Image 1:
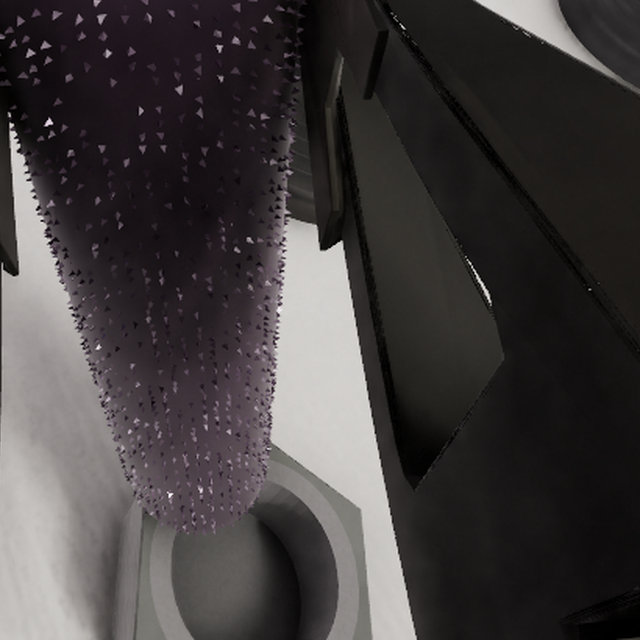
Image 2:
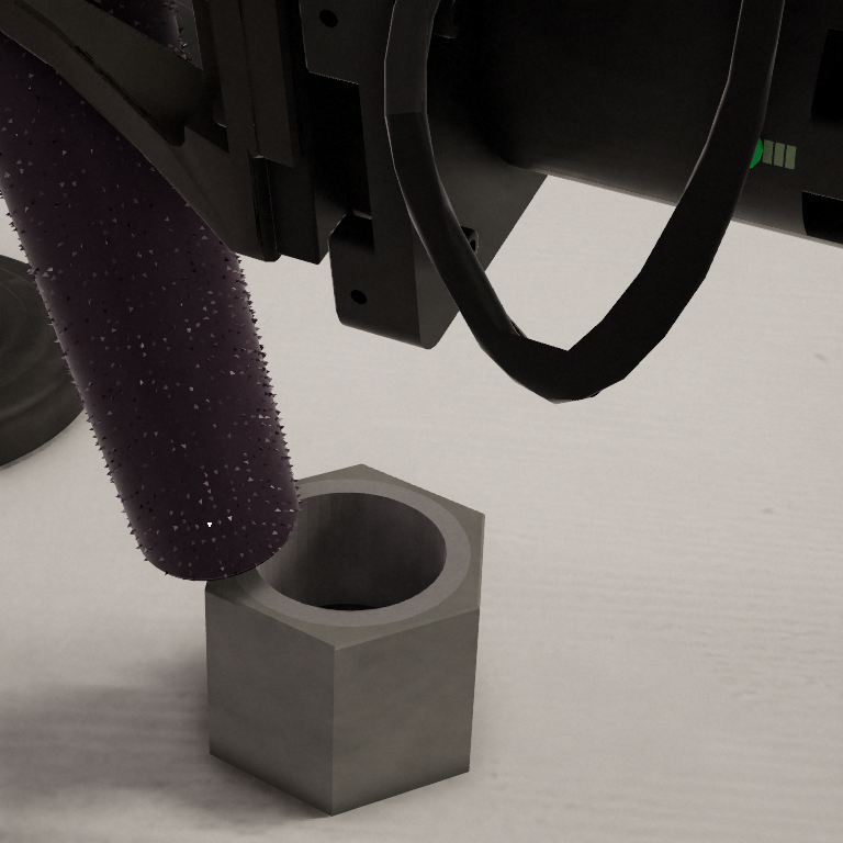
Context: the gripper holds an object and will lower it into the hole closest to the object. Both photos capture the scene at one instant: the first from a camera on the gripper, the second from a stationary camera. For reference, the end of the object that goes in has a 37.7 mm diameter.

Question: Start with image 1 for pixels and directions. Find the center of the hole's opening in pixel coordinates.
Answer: [255, 571]
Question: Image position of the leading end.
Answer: [196, 457]
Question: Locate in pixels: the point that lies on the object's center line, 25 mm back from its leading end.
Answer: [191, 416]
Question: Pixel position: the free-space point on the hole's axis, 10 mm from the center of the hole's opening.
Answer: [265, 563]
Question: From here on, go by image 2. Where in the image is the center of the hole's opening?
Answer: [349, 549]
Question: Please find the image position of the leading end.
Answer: [218, 521]
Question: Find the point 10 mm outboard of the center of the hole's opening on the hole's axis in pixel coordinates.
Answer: [349, 511]
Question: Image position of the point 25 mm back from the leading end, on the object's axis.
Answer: [191, 436]
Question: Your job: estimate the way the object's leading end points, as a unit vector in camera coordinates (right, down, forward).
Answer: [0.15, 0.72, 0.68]
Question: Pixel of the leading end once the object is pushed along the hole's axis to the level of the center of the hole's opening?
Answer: [219, 552]
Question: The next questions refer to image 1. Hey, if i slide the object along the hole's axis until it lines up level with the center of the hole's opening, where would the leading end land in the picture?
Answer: [190, 466]
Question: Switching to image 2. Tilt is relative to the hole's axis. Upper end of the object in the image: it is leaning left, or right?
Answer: left
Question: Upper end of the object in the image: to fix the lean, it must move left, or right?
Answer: right
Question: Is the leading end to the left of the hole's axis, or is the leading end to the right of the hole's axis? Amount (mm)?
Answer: 27.6 mm left
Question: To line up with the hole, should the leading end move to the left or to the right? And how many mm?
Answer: 27.6 mm right
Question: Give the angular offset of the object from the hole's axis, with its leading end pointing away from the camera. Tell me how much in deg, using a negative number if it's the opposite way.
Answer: 9
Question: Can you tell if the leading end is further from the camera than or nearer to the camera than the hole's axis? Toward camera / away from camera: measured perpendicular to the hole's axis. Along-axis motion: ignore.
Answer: nearer
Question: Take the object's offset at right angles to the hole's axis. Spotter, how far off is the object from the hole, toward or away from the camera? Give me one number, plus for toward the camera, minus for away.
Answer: +0.7 mm
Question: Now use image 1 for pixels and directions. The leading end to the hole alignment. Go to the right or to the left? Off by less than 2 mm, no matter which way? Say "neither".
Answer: right
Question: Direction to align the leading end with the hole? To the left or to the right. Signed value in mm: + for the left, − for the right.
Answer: -15.6
